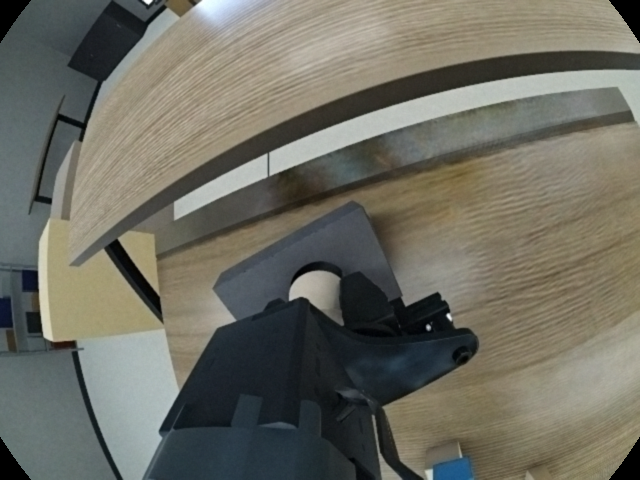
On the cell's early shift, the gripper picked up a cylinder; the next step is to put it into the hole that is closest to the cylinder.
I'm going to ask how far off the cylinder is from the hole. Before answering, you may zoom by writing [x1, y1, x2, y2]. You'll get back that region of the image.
[250, 210, 370, 330]
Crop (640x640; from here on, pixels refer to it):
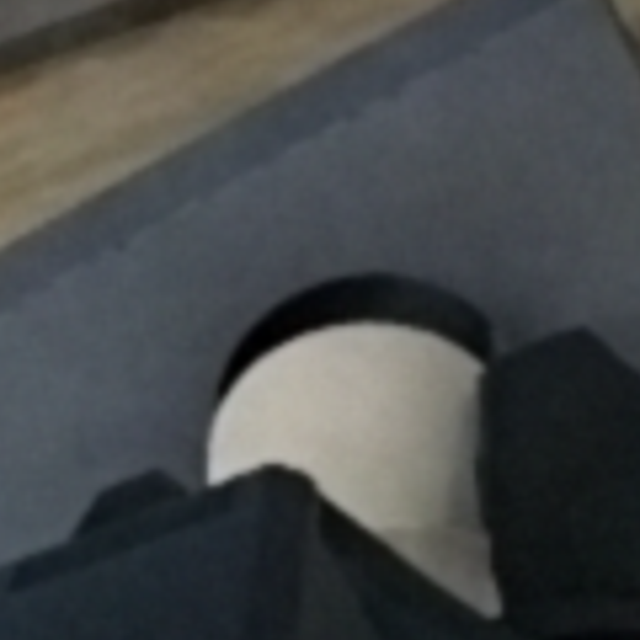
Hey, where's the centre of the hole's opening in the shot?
(367,414)
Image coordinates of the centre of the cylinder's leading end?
(362,450)
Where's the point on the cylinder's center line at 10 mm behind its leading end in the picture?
(367,511)
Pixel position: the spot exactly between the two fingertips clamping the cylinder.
(376,504)
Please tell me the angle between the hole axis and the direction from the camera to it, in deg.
28 deg
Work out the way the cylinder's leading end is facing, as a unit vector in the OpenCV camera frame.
[-0.05, -0.39, 0.92]
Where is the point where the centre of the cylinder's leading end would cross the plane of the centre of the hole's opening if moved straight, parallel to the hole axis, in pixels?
(349,399)
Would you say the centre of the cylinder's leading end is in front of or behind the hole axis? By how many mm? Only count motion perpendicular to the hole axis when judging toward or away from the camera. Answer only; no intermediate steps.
In front, 2.2 mm
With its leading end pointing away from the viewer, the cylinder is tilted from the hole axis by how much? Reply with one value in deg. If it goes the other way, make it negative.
-5
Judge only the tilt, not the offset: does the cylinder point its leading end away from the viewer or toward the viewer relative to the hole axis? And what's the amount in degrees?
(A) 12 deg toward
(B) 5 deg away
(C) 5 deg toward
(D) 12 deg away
C
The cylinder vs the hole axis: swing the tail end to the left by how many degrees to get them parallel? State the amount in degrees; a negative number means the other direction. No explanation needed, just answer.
-6
